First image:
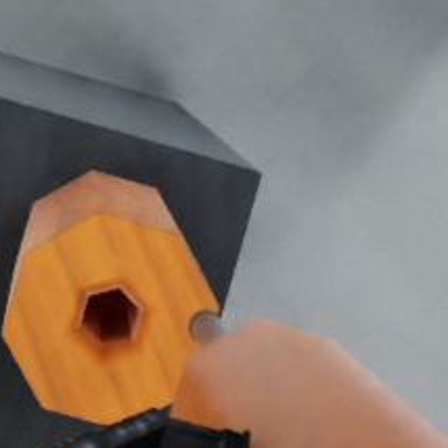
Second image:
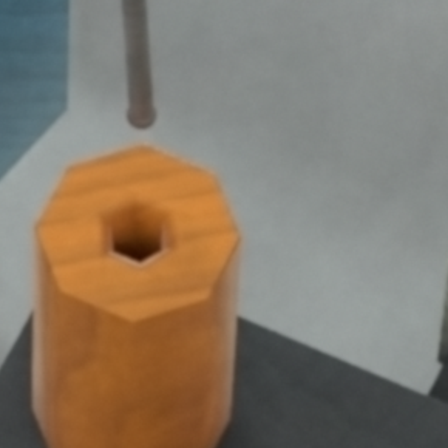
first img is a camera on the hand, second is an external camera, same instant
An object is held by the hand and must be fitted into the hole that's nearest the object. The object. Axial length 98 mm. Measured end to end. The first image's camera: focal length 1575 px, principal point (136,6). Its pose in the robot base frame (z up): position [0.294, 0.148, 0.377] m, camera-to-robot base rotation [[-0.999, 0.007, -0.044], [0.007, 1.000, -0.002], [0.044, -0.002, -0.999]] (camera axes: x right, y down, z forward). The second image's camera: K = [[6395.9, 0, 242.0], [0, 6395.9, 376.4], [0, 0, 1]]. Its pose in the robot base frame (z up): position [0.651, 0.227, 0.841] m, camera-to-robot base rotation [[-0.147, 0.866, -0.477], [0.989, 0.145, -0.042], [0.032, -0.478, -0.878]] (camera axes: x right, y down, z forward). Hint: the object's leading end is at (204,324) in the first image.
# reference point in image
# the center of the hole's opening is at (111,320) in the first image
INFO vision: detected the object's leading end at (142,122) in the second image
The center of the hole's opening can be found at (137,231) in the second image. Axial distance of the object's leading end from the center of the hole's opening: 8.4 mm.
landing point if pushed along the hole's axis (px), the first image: (197,309)
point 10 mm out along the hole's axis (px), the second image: (139,186)
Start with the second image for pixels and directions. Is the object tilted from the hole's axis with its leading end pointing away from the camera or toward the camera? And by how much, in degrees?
toward, 1°
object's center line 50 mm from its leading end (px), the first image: (269,425)
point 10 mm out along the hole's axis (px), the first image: (113,340)
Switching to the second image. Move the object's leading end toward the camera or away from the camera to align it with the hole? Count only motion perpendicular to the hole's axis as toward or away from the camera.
toward
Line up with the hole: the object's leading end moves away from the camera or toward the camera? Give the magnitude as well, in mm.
toward, 9.4 mm
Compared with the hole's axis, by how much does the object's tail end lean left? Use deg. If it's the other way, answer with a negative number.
+3
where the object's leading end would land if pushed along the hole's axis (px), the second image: (140,160)
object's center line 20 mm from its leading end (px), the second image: (135,28)
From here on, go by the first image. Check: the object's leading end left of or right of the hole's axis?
right
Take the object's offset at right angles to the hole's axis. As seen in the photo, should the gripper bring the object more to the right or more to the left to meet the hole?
It should bring it more to the left.
